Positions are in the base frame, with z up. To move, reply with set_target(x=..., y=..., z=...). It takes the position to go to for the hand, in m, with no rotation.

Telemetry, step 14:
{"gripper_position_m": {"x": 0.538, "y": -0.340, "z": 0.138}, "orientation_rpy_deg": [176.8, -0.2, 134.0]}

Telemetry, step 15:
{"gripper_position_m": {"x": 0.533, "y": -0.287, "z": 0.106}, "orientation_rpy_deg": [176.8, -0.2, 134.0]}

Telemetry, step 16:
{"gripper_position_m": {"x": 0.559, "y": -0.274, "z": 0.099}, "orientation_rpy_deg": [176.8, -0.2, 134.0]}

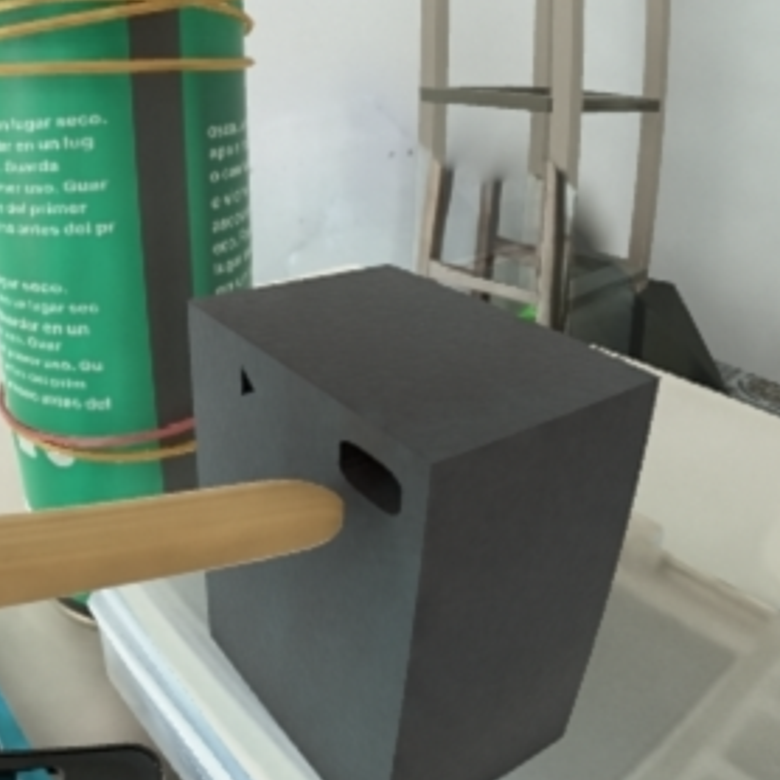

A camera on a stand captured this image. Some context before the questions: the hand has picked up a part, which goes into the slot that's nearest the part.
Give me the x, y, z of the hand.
{"x": 0.559, "y": -0.274, "z": 0.099}
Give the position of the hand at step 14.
{"x": 0.538, "y": -0.340, "z": 0.138}
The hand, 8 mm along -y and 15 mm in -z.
set_target(x=0.559, y=-0.282, z=0.084)
